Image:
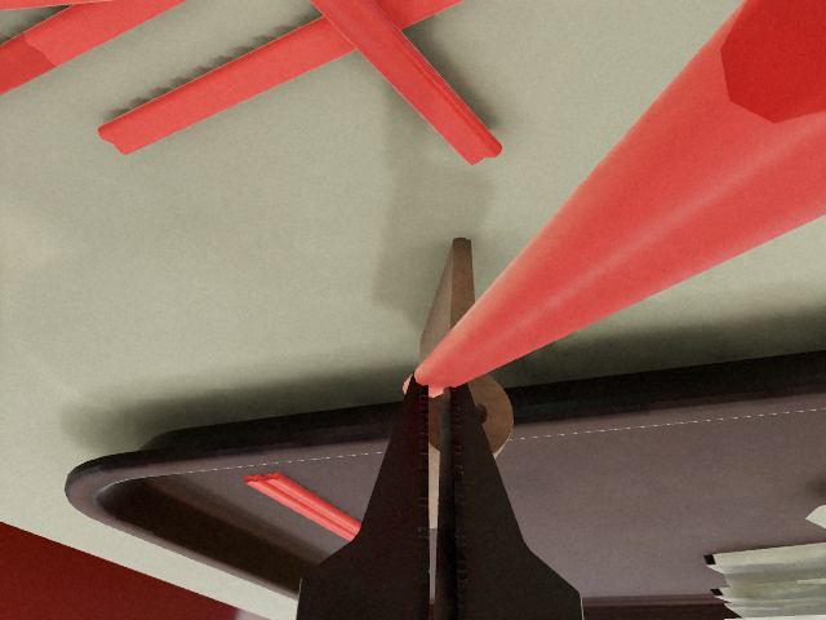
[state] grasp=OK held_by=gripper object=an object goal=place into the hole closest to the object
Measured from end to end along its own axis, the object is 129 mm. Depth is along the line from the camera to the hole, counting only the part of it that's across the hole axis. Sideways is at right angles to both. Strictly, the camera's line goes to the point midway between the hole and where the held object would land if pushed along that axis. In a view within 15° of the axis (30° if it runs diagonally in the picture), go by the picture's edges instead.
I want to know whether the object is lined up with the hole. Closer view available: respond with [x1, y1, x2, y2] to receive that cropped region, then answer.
[340, 280, 540, 480]
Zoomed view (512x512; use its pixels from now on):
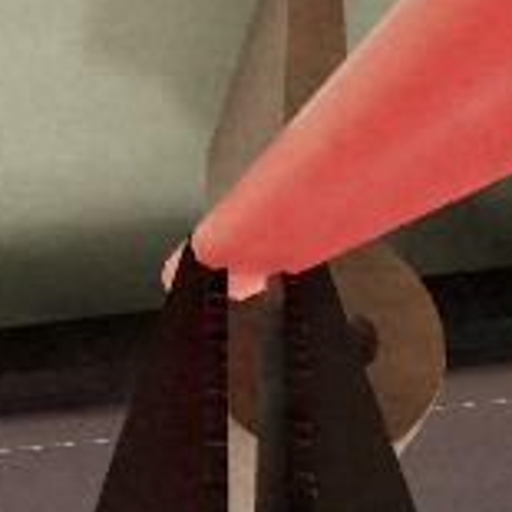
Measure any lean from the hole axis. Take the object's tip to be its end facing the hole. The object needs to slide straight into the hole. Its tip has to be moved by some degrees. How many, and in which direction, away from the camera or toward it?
21 degrees, toward the camera.
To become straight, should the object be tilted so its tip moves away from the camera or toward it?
It should be tilted so its tip moves toward the camera.
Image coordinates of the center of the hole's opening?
(320, 338)
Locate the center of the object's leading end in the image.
(210, 277)
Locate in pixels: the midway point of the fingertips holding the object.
(246, 211)
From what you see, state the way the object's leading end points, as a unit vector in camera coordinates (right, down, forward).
[-0.06, 0.15, 0.99]
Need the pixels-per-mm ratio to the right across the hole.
14.9
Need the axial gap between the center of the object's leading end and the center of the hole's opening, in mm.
1.5
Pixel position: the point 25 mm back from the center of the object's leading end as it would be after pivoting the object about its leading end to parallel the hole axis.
(276, 100)
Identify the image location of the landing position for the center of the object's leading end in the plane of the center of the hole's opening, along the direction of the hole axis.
(206, 286)
